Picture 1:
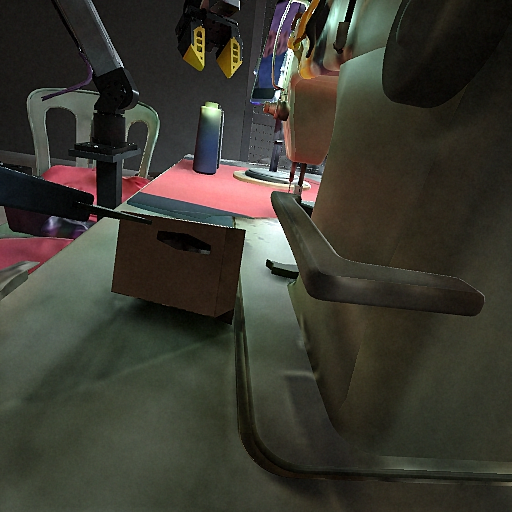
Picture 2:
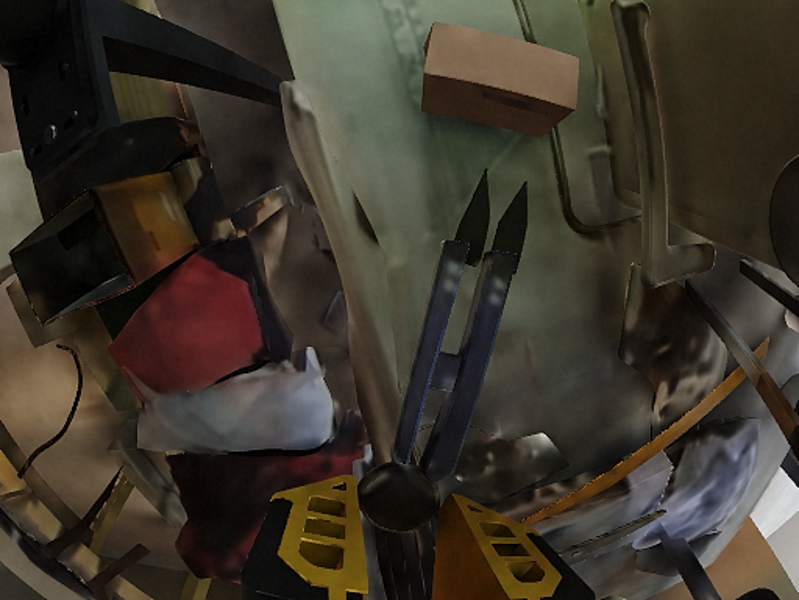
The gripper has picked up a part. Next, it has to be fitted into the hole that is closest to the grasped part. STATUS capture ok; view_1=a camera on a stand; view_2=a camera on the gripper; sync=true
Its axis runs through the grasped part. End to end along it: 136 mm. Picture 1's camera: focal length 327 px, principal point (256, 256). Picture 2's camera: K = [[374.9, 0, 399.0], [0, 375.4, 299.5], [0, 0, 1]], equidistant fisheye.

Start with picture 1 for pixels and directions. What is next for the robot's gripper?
Swing the part's back end 5.4° down in the image and 4.2° toward the camera, pivoting on its leading end. Shift the part 7.2 mm down in the image. Then slide it straight in.
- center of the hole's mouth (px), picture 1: (183, 241)
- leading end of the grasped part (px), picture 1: (136, 220)
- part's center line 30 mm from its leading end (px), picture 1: (56, 201)
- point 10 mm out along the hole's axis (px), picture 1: (170, 241)
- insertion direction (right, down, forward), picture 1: [0.31, -0.03, 0.95]
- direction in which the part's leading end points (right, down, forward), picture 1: [0.37, 0.07, 0.93]
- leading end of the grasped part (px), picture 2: (506, 174)
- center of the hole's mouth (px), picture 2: (517, 103)
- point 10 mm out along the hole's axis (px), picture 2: (514, 127)
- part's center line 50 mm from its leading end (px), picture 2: (471, 317)
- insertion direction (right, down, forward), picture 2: [0.18, -0.97, -0.14]
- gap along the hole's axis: 30.4 mm
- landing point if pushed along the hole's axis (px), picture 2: (517, 95)
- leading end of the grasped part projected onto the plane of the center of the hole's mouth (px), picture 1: (181, 225)
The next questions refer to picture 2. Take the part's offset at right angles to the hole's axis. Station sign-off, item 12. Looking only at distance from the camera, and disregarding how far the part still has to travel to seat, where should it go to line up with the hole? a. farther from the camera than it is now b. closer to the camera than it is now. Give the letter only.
a
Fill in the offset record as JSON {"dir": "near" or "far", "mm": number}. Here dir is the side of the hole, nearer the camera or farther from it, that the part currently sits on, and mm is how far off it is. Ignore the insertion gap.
{"dir": "near", "mm": 7.3}
